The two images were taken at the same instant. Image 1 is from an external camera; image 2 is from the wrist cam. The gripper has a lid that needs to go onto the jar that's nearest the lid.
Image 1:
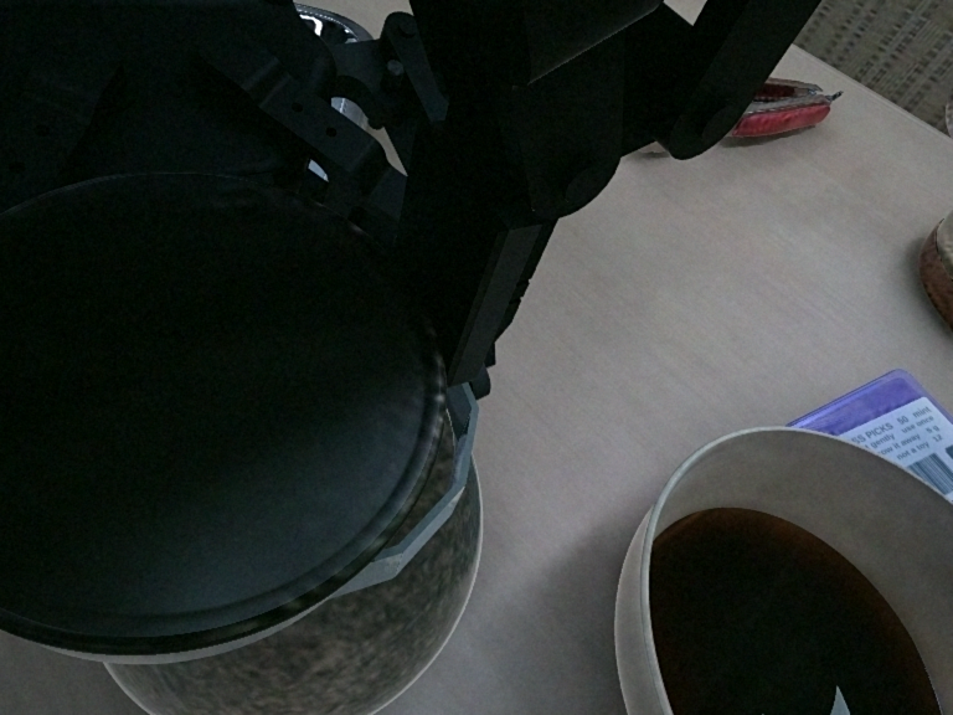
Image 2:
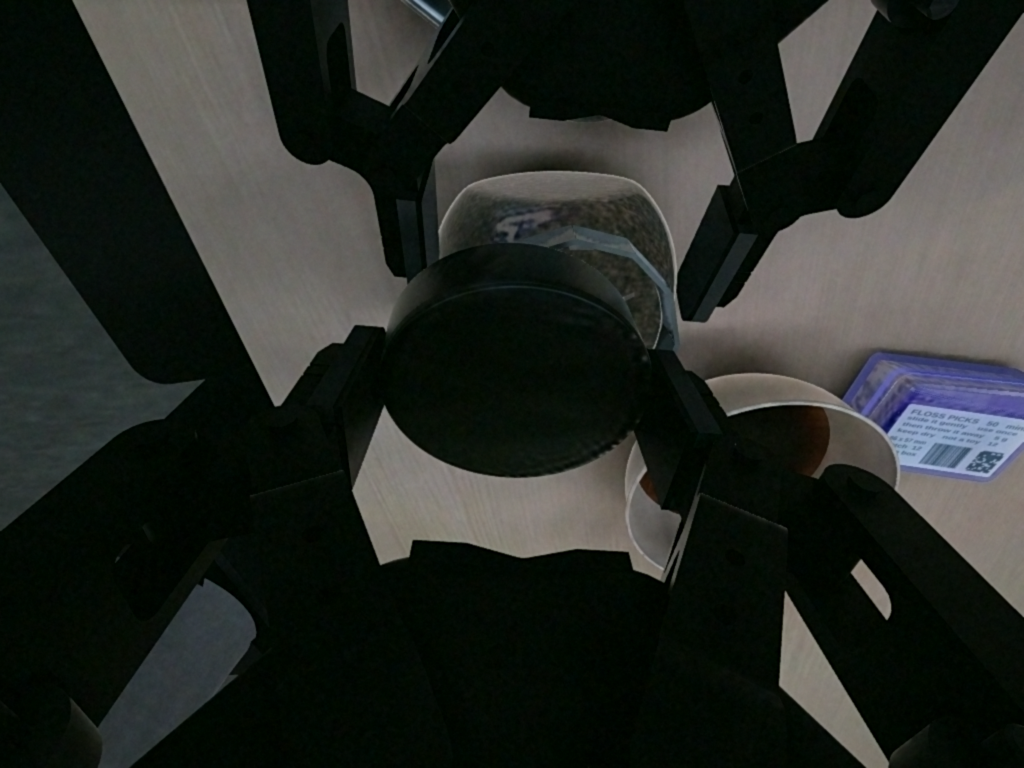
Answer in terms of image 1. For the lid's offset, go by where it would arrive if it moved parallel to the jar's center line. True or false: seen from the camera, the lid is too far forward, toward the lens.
True

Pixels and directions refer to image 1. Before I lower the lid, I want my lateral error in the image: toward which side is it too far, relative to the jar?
The left.

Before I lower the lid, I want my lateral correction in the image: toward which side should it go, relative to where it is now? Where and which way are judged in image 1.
The right.

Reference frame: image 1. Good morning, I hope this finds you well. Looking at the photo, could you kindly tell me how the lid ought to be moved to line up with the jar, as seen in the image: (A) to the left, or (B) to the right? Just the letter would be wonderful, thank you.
B

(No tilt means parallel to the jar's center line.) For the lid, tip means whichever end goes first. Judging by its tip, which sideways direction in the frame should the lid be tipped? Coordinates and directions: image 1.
Right

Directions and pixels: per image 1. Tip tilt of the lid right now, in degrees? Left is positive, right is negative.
+3°

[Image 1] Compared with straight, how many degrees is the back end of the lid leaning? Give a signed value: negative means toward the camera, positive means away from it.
-9°

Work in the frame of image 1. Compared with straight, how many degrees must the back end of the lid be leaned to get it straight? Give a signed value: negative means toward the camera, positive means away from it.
+9°
